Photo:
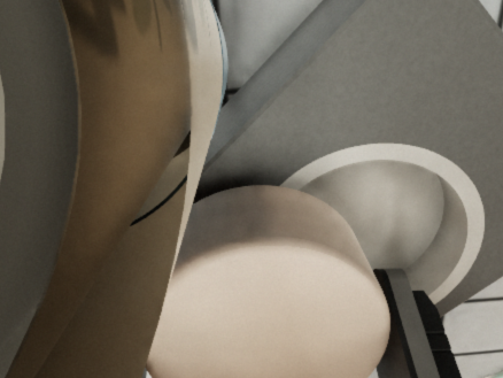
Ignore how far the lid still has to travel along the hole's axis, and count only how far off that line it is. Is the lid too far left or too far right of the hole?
left
